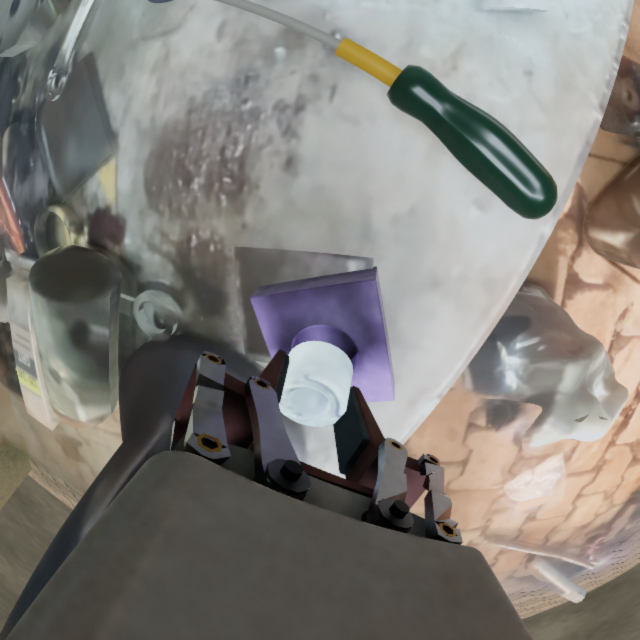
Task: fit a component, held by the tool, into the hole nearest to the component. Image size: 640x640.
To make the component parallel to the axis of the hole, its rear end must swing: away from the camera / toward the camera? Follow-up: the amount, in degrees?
Toward, 4.5°
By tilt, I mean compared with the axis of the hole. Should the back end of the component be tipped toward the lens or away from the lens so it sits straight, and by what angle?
Toward the lens, 4.5°
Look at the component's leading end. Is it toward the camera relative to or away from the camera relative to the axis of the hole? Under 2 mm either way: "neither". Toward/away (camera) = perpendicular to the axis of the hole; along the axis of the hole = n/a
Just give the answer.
neither
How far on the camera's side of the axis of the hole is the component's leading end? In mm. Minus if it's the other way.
-0.6
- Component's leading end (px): (319, 367)
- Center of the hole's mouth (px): (324, 354)
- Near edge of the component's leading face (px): (327, 342)
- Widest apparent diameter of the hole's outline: 68 px
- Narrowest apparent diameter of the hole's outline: 55 px
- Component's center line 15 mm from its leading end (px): (314, 386)
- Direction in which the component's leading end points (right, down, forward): [0.19, -0.54, 0.82]
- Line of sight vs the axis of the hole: 36.4°
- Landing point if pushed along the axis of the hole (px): (323, 355)
